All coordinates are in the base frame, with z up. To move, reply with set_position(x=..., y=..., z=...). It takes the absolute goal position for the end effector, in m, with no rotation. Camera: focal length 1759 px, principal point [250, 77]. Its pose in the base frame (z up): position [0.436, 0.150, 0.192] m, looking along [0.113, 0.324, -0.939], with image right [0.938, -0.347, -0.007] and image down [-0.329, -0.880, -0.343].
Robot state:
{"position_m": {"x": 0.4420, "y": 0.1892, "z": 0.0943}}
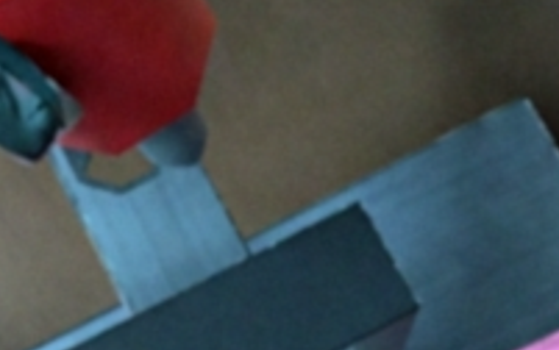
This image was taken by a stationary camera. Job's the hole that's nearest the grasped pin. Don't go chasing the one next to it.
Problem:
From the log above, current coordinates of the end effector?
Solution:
{"x": 0.4420, "y": 0.1892, "z": 0.0943}
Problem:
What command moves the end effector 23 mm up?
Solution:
set_position(x=0.4420, y=0.1892, z=0.1173)
